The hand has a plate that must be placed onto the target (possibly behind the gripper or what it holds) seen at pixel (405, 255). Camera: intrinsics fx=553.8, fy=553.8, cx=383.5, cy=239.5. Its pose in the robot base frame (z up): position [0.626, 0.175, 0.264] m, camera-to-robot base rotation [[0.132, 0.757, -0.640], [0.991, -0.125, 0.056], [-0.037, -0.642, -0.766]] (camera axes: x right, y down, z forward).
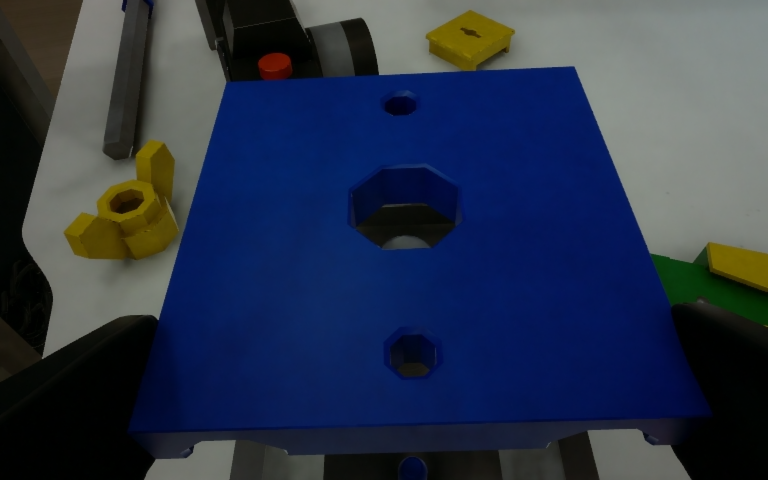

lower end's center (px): [406, 242]
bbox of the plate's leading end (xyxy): [154, 105, 685, 459]
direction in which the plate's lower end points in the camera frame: [0.04, 0.63, 0.77]
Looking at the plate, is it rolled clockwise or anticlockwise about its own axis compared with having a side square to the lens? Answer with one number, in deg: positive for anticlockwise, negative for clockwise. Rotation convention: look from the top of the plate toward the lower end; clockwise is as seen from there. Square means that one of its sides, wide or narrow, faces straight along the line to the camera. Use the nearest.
1
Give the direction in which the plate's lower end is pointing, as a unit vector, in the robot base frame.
[-0.01, 0.01, -1.00]
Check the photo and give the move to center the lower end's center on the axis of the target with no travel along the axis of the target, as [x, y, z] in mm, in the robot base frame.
[1.9, -0.5, 0.0]
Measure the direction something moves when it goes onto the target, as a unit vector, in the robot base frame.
[0.00, 0.00, -1.00]
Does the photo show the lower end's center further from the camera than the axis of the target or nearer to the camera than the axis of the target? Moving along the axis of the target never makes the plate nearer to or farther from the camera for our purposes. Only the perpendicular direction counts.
further
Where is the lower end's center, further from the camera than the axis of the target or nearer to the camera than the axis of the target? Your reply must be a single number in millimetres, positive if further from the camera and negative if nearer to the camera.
1.9
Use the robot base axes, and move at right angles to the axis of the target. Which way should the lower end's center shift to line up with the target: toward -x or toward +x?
+x
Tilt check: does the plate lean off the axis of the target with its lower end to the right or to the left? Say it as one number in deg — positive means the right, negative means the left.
0
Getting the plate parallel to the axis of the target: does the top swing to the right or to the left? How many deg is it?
0°
